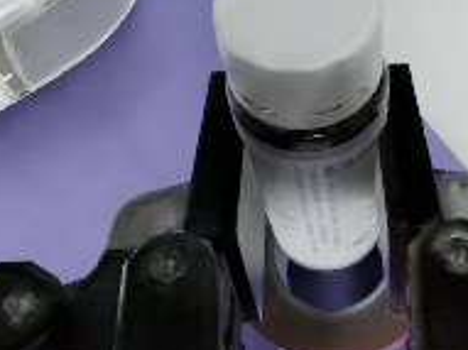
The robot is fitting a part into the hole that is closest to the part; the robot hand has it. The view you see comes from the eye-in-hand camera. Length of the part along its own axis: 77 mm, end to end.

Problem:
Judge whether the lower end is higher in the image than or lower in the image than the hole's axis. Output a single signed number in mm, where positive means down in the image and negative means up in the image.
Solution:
-4.3
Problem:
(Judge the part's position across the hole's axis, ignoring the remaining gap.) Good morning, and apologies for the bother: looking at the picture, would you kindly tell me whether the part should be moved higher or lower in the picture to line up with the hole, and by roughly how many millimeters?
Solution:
Lower, by 4.3 mm
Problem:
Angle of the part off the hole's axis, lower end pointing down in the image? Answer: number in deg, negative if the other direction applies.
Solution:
4.8
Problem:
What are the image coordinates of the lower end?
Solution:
(327, 224)
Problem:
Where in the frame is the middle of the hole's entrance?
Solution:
(332, 252)
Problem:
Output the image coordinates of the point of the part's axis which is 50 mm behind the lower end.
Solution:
(311, 110)
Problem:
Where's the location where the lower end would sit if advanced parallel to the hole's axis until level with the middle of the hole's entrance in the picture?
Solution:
(329, 235)
